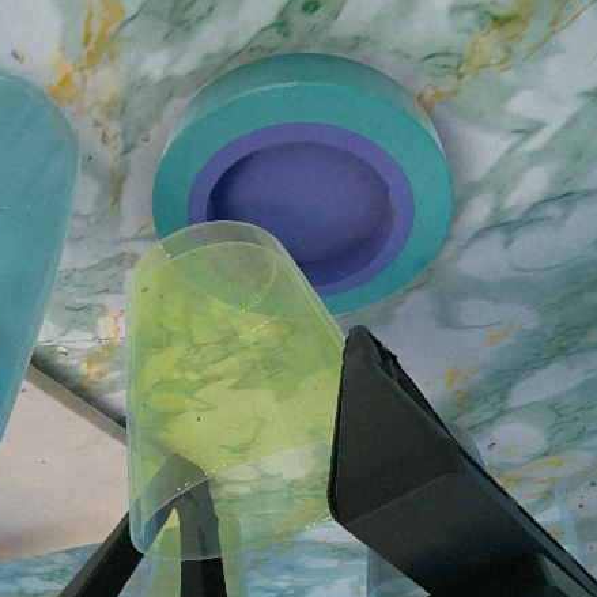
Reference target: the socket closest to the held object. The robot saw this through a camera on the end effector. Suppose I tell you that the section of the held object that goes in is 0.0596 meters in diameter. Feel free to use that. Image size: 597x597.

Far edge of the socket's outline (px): (288, 287)
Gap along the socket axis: 9.3 mm
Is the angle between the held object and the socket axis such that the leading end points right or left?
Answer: Left
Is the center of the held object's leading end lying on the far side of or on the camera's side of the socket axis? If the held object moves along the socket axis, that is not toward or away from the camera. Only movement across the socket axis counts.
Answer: Far side
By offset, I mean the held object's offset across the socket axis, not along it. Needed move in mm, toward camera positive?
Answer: 19.6 mm
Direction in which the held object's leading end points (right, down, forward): [-0.27, -0.72, 0.64]
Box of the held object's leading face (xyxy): [128, 217, 282, 324]
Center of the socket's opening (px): (298, 223)
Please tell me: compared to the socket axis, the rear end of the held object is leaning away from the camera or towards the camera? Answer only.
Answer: Away
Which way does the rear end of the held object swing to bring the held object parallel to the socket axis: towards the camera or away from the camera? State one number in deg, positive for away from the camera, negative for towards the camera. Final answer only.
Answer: -4
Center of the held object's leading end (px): (207, 276)
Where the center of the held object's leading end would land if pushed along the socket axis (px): (210, 258)
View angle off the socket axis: 39°
